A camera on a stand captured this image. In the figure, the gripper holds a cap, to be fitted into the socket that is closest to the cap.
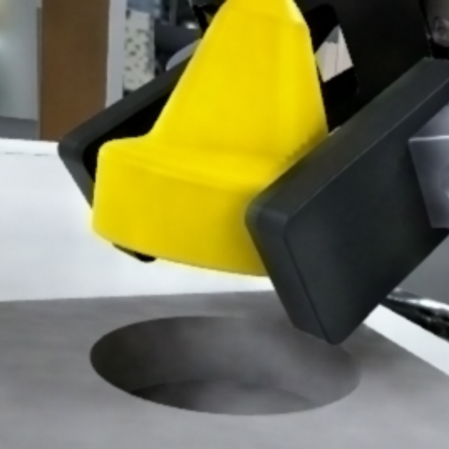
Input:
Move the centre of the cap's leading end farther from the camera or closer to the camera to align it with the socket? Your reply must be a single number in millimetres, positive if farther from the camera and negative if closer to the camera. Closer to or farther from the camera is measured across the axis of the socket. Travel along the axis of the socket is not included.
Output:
-1

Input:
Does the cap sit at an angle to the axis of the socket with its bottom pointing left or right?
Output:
Left

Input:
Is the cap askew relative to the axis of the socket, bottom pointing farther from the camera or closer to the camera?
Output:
Closer

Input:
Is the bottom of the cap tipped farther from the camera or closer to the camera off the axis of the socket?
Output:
Closer
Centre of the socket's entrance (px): (231, 358)
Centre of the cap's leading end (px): (231, 246)
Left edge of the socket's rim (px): (91, 348)
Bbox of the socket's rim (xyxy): [89, 316, 361, 415]
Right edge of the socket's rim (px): (360, 369)
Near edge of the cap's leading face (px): (228, 273)
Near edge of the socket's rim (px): (227, 414)
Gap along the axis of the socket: 17 mm
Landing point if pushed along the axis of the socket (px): (222, 356)
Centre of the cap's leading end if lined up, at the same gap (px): (241, 248)
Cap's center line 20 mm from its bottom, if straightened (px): (244, 106)
